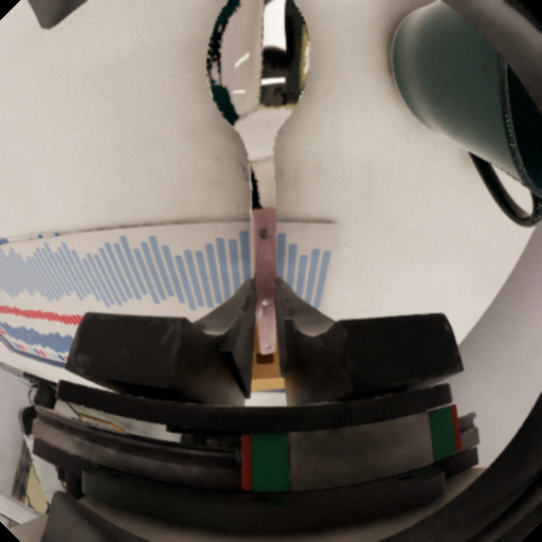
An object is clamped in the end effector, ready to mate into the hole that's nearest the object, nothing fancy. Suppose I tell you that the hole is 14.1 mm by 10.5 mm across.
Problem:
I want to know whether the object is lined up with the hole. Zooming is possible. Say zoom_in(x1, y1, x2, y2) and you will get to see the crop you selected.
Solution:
zoom_in(220, 300, 330, 410)
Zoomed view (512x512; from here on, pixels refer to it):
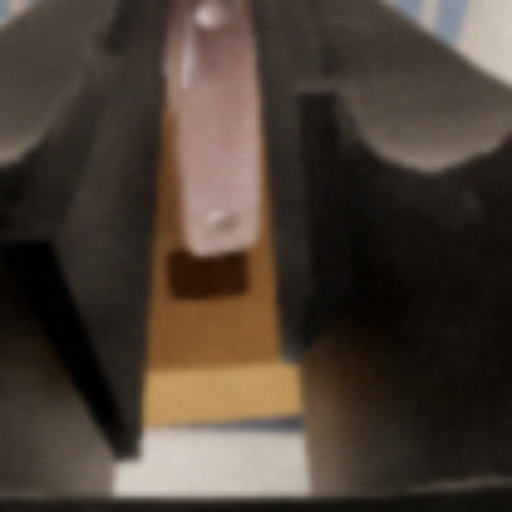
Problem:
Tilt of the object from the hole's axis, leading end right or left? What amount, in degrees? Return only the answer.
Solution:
Right, 1°
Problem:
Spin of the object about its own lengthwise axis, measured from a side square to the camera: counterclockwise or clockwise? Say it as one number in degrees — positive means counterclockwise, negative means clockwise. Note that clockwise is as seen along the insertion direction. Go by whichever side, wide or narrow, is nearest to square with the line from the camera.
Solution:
12
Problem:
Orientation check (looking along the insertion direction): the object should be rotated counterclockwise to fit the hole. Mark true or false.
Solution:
False
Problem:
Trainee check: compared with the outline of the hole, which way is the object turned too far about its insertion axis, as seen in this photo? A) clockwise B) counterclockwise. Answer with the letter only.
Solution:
B
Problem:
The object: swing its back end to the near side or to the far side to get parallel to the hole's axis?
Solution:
Near side
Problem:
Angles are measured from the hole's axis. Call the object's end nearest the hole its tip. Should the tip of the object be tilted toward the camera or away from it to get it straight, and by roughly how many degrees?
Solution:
Away from the camera, 3°
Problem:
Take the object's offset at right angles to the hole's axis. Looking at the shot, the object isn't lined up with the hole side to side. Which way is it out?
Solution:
Right
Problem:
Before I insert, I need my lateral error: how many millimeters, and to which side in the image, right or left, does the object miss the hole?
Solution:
1.9 mm, right
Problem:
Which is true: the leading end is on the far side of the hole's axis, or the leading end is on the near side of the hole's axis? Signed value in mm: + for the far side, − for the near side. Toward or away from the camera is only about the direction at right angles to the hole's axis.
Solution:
0.3
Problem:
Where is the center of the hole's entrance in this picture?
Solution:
(208, 272)
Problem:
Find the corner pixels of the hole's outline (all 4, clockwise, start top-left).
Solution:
(164, 249), (246, 243), (252, 295), (168, 302)
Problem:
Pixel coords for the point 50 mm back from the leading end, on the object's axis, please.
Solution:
(211, 27)
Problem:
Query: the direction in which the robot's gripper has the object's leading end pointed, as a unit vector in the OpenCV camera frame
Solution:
[0.01, 0.79, 0.61]
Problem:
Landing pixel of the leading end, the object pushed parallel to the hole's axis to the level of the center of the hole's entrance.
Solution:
(219, 271)
